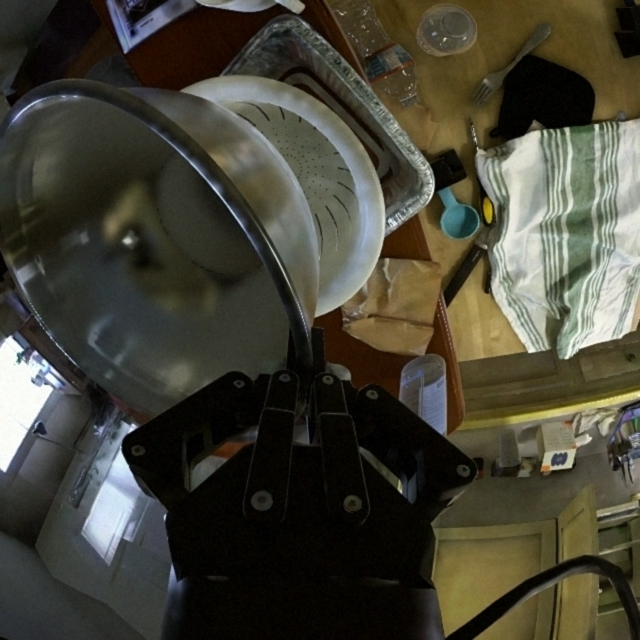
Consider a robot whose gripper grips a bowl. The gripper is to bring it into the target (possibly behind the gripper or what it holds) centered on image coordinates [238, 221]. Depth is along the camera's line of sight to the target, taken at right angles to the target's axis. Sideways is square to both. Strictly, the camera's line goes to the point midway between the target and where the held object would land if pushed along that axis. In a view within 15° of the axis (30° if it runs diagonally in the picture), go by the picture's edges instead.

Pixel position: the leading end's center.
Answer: [213, 212]

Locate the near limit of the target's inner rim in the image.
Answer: [337, 133]

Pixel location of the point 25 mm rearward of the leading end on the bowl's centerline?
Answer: [197, 225]

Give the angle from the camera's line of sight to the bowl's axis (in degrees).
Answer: 40.3

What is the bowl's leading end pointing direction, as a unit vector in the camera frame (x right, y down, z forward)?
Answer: [0.26, -0.65, 0.72]

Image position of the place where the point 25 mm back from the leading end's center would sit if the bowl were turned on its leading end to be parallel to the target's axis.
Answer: [198, 226]

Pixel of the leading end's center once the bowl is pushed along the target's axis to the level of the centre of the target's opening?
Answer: [224, 201]

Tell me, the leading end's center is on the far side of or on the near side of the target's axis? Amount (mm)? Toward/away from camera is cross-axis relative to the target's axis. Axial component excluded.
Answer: 6.2 mm to the near side

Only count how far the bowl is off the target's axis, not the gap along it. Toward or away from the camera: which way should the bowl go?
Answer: Away from the camera

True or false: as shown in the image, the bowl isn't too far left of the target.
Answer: False

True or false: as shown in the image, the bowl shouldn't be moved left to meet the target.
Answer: True

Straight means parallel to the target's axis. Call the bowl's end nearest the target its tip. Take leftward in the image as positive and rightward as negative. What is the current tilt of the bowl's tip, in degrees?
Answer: -4.0°
